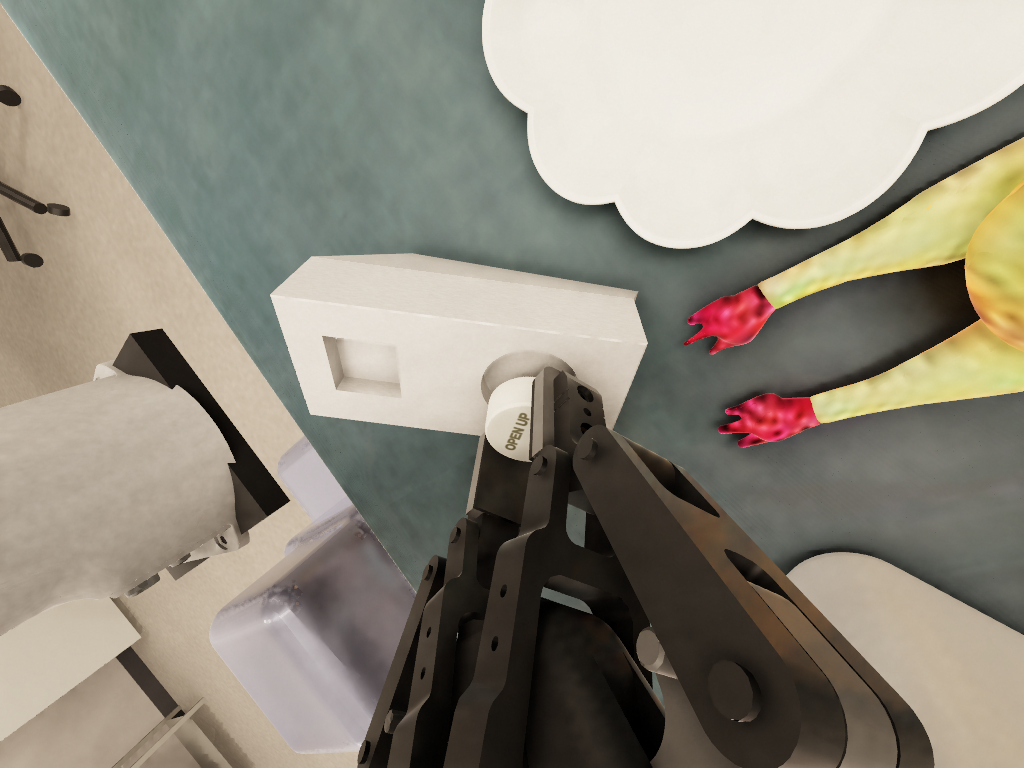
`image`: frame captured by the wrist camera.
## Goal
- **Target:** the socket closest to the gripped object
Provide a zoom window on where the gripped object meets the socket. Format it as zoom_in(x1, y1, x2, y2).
zoom_in(440, 330, 600, 490)
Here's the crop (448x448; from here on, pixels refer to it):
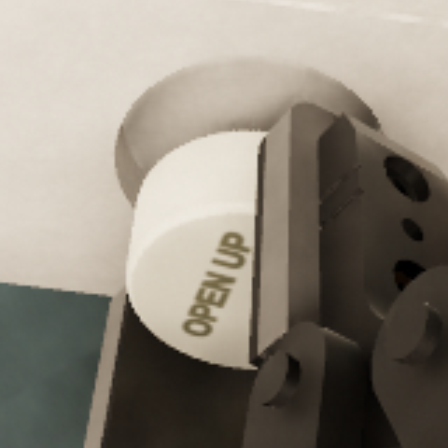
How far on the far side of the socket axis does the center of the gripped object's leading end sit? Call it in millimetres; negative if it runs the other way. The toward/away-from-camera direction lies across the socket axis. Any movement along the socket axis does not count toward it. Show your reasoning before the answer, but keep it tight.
Leading end at (252, 218), socket at (251, 167)
Gap along the axis ≈ 3.4 mm
Pushed straight in, it lands at (253, 201)
Its miss has a component of 33.7 px farther from the camera
Scale that way ≈ 5.38 px/mm
Offset = 33.7 / 5.38 = 6.3 mm
So: 6.3
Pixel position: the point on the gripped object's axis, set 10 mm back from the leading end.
(247, 273)
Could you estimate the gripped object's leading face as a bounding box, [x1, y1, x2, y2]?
[137, 129, 369, 296]
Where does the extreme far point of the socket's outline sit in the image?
(245, 262)
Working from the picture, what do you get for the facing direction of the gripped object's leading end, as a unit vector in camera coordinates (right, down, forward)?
[0.09, -0.66, 0.75]
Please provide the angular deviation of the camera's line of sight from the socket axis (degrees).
42
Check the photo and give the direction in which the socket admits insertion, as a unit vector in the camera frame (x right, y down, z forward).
[0.07, -0.66, 0.75]
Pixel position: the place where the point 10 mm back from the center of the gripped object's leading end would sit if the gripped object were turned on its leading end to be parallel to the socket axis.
(249, 273)
